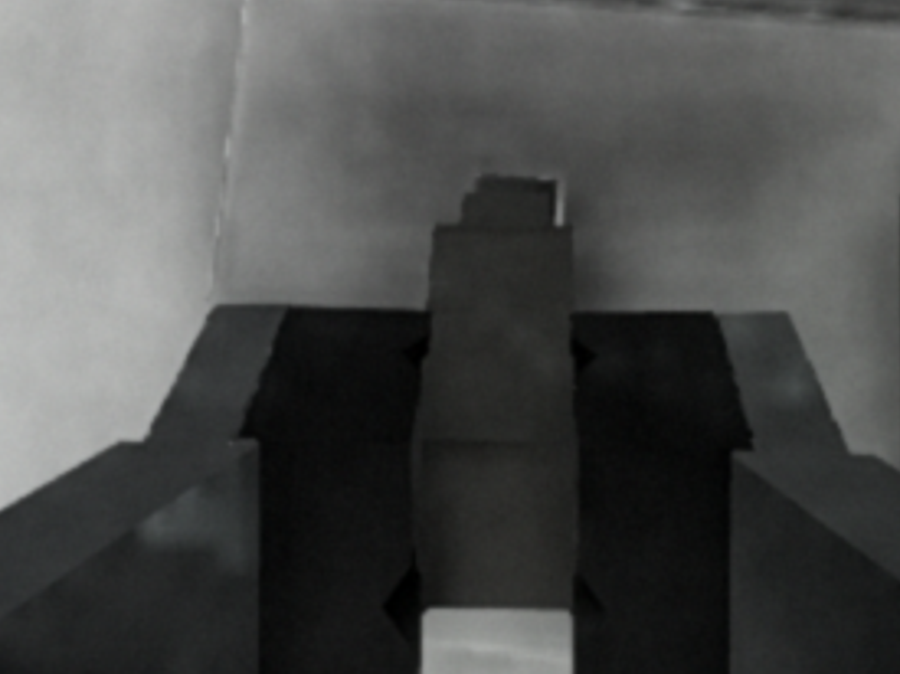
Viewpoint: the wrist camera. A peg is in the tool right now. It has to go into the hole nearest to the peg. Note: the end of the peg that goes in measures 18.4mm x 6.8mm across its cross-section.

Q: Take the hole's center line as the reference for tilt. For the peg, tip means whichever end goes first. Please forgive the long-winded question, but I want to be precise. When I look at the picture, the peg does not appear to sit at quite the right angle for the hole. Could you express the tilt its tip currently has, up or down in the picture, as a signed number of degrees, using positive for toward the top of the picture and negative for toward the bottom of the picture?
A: +13°

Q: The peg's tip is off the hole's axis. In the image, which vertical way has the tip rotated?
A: Up

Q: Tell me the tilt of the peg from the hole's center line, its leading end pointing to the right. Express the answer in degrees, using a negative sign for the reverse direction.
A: 2

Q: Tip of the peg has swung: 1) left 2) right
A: 2

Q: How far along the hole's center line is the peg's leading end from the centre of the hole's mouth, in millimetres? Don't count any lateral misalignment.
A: Can't tell exactly from nearly end-on: probably 0 to 9 mm. A side view would help.

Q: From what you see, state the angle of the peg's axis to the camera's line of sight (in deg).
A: 26

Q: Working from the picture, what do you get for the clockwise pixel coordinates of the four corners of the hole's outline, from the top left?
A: (475, 172), (565, 179), (550, 439), (456, 431)

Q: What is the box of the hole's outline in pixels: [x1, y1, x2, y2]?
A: [456, 172, 565, 439]

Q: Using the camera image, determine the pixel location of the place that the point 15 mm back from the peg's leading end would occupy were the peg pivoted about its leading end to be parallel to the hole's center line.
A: (507, 363)

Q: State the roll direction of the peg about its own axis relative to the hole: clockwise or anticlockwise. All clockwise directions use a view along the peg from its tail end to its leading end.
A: anticlockwise

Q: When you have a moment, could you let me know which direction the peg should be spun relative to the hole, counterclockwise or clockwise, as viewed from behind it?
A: Clockwise

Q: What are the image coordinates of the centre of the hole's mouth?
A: (512, 302)

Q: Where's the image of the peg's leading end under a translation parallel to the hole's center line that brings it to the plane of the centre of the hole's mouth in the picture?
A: (507, 298)

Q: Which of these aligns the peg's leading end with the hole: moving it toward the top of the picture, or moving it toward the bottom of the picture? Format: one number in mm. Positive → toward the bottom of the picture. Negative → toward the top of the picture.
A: 0

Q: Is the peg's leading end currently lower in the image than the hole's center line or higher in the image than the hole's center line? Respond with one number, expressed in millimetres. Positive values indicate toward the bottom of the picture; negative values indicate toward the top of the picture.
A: 0
